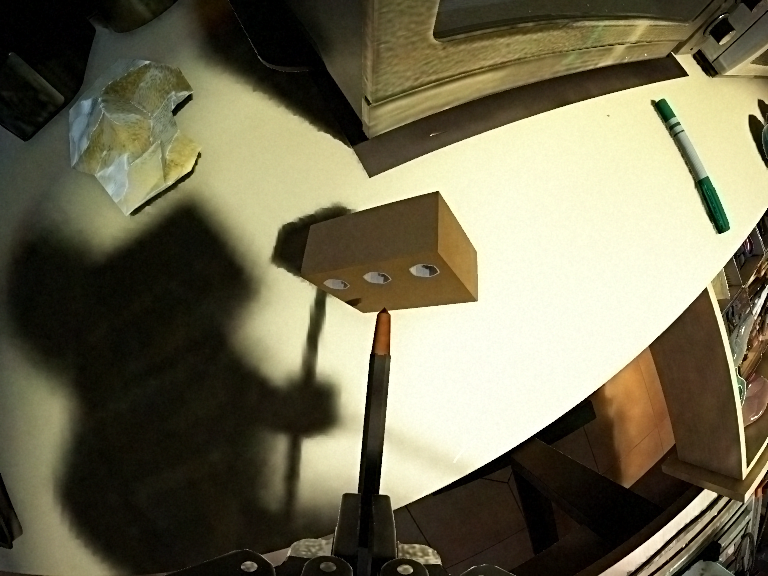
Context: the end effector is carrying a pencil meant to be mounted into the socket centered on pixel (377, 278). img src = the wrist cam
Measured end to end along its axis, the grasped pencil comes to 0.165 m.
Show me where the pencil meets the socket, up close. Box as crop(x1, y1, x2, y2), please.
crop(310, 240, 460, 390)
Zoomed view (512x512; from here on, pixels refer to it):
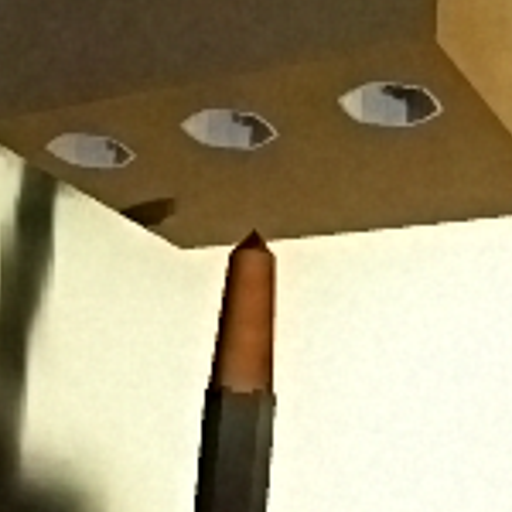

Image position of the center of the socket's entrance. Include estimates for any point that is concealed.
(229, 130)

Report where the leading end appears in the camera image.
(254, 229)

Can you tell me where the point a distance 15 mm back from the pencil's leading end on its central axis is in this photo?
(243, 363)

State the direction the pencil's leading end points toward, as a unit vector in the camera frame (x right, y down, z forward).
[0.08, -0.95, 0.30]

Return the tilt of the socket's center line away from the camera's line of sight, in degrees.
66

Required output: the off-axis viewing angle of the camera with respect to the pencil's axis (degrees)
76

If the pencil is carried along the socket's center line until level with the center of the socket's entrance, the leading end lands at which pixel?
(261, 153)

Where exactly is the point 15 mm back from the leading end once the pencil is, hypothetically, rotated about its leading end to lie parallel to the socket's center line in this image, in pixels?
(242, 361)

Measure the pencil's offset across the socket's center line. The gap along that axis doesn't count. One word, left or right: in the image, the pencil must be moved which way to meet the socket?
left

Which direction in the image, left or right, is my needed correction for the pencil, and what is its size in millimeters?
Left, 3.9 mm

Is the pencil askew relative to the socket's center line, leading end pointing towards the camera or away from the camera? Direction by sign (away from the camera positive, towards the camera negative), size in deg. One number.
-5

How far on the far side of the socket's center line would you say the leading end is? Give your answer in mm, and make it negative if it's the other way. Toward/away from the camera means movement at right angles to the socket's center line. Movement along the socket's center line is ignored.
5.7

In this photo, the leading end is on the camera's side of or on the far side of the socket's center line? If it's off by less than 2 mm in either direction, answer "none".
Far side

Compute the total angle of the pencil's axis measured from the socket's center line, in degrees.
5
